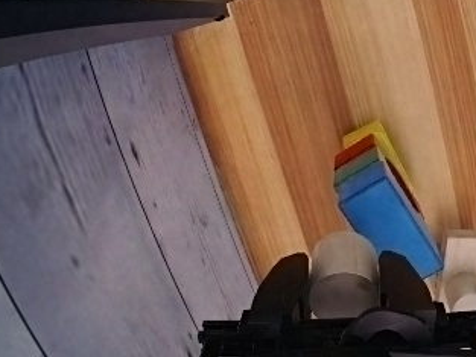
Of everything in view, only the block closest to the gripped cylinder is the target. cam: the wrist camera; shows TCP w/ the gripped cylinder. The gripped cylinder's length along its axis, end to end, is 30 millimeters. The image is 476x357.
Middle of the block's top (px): (393, 238)
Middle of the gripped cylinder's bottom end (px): (344, 257)
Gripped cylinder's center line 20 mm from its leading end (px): (344, 285)
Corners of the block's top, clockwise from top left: (336, 205), (387, 176), (445, 269), (398, 294)
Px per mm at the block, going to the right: 2.0
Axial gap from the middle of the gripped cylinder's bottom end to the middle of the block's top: 28.4 mm
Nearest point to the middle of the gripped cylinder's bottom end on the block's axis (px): (398, 266)
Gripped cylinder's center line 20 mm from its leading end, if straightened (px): (343, 281)
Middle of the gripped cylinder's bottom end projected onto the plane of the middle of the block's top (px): (344, 230)
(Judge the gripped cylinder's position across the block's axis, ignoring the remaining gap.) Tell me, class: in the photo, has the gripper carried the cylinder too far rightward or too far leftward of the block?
It has carried it too far leftward.
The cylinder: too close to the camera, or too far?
Too close
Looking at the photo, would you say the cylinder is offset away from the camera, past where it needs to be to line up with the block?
No
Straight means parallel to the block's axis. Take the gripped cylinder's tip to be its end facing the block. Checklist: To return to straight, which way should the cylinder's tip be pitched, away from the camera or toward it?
The tip should be pitched 6° away from the camera.
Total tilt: 6 degrees
